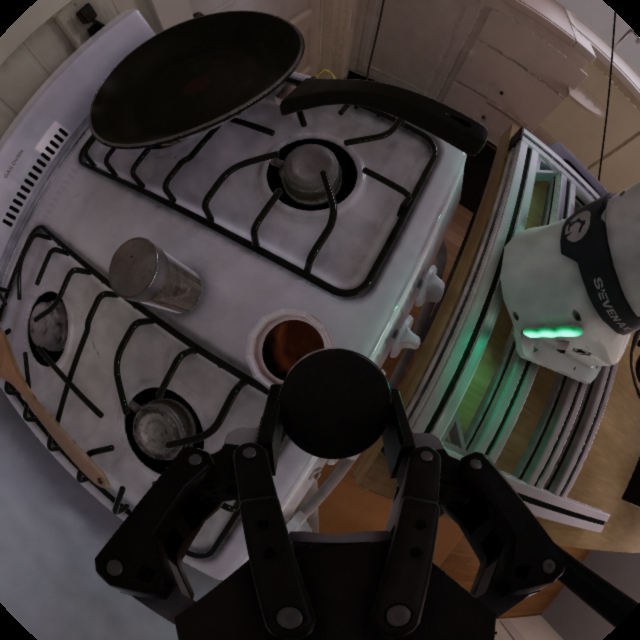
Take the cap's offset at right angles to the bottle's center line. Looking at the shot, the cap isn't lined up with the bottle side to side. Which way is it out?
Right
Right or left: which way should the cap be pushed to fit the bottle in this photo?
It should be pushed to the left.
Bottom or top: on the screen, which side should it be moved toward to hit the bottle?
top
